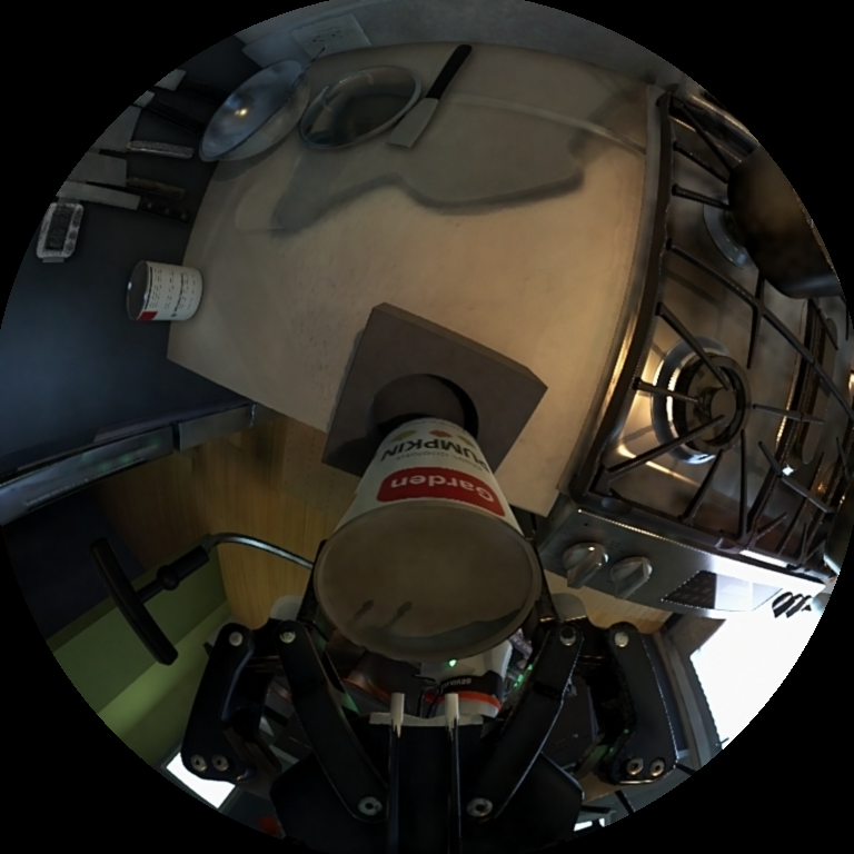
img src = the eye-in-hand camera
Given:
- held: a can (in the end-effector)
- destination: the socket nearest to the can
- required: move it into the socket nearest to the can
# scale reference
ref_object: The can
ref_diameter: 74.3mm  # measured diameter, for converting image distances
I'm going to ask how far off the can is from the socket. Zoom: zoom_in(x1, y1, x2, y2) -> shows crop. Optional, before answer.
zoom_in(180, 240, 670, 730)
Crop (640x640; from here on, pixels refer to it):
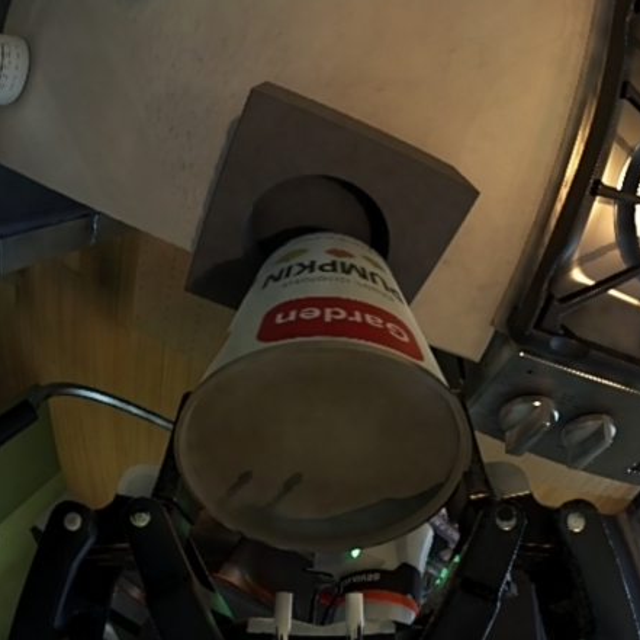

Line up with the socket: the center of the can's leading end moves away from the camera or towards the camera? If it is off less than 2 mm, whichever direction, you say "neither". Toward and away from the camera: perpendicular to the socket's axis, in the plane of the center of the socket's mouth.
Towards

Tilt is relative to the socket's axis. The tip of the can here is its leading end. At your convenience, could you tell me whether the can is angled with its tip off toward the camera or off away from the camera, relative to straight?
Away

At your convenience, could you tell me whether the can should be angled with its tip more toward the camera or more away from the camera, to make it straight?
Toward

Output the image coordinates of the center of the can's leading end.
[324, 305]

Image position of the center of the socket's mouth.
[315, 246]

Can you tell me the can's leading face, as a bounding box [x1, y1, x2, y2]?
[250, 232, 398, 369]

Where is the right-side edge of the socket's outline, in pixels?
[389, 248]

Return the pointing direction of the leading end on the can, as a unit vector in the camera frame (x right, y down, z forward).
[0.01, -0.23, 0.97]

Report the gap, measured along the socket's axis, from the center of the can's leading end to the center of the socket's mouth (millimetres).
16.9 mm

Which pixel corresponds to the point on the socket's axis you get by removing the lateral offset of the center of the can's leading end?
[314, 263]

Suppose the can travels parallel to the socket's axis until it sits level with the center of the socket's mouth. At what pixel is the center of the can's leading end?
[324, 286]

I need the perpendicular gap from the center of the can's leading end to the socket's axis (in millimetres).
24.7 mm
